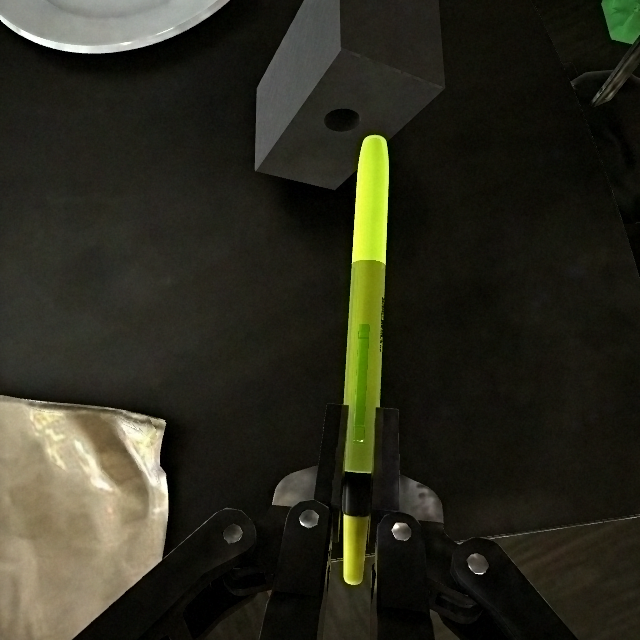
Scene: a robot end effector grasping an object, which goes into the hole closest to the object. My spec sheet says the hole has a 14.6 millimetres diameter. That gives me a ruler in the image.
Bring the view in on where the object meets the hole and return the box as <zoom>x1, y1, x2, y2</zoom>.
<zoom>270, 60, 470, 260</zoom>
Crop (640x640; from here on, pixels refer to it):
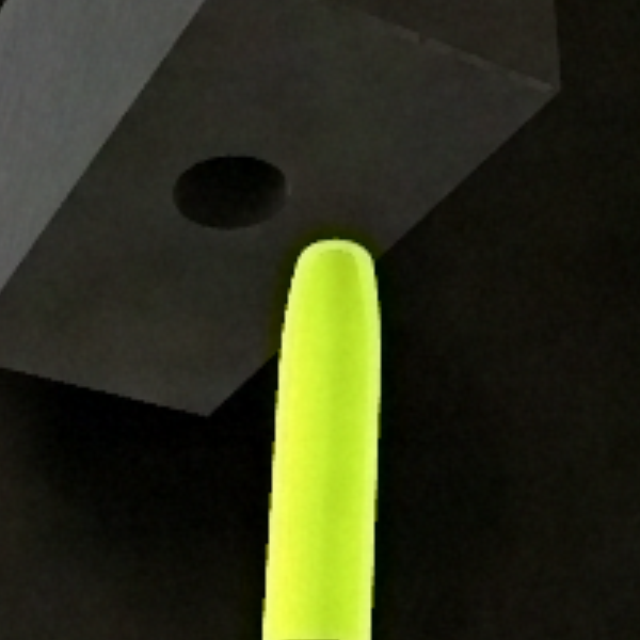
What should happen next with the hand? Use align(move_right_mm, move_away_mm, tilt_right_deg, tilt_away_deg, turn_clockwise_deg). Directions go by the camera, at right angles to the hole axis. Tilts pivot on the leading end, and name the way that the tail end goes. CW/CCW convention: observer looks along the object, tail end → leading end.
align(-12.6, 0.7, 5, -1, 0)
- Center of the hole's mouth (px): (231, 193)
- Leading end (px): (335, 256)
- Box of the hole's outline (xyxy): [172, 155, 289, 229]
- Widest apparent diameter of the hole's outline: 117 px
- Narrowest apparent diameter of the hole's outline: 73 px
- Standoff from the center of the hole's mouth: 1.0 cm
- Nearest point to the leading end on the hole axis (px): (232, 266)
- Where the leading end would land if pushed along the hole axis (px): (332, 183)
